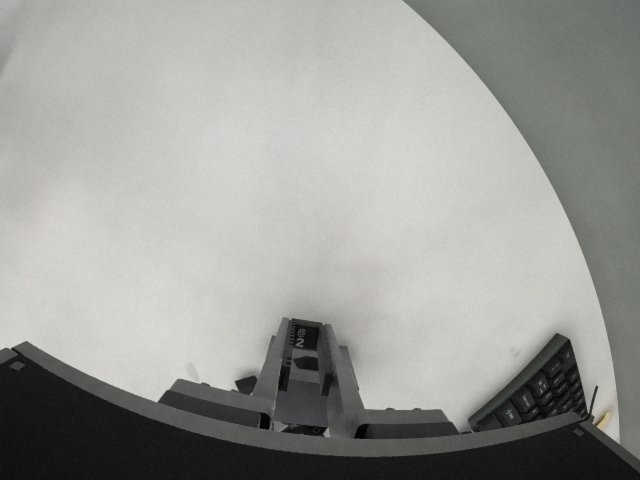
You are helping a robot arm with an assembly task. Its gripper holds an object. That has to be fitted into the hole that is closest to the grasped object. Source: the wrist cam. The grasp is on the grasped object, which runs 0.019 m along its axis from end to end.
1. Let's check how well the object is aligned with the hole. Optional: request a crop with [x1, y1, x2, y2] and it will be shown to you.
[260, 290, 360, 390]
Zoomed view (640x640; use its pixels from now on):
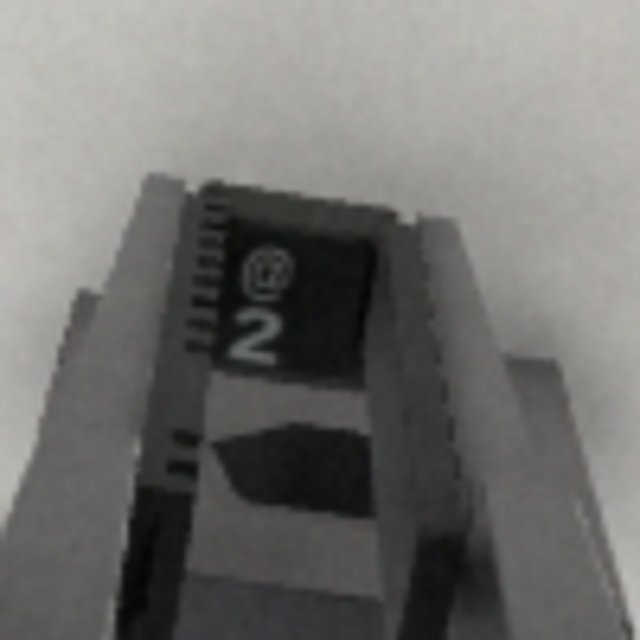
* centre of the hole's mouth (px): (329, 469)
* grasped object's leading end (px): (269, 386)
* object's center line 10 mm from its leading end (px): (286, 287)
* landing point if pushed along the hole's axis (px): (249, 494)
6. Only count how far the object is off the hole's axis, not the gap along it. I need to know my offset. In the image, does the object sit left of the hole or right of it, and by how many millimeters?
Left of it, 7.0 mm
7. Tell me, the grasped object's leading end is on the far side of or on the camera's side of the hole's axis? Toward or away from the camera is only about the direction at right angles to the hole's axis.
camera's side
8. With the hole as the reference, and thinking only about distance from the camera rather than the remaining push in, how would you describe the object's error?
Closer to the camera than the target
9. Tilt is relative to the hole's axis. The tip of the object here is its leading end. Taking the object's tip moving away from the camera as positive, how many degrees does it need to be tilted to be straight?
5°
